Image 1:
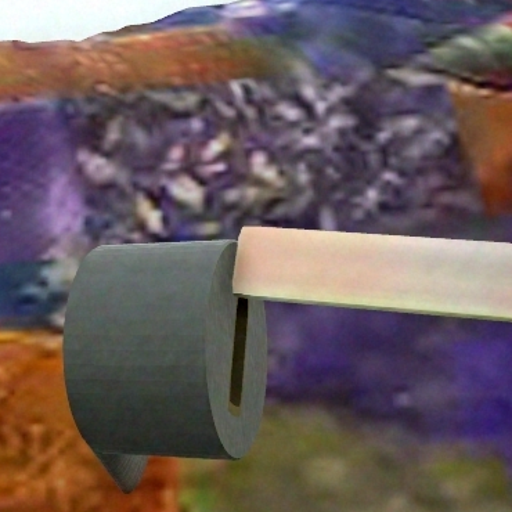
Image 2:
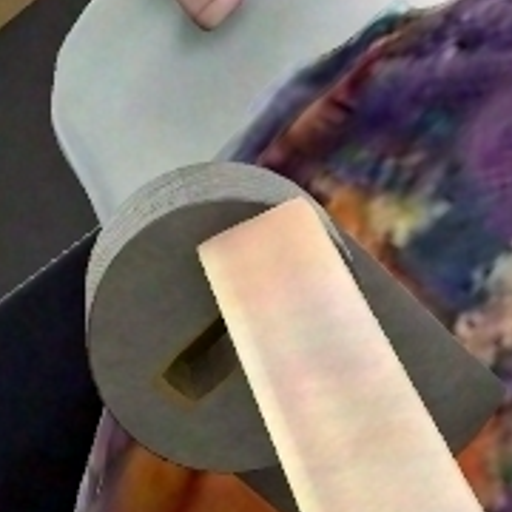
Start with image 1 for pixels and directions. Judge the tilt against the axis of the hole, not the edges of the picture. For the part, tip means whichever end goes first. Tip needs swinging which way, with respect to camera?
Away from the camera.

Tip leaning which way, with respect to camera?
Toward the camera.

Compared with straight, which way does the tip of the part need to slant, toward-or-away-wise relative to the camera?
Away from the camera

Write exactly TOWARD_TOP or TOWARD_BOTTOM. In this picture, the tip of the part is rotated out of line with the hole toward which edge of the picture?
TOWARD_TOP

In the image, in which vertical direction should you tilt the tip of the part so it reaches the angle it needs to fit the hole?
Down

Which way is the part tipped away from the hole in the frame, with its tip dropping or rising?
rising

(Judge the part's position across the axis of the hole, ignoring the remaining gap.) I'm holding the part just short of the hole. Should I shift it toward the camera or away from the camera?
I should shift it away from the camera.

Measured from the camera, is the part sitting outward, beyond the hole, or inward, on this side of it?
Inward

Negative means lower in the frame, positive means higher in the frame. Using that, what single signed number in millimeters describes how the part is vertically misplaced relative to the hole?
+20.2 mm

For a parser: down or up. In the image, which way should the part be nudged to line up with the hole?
down
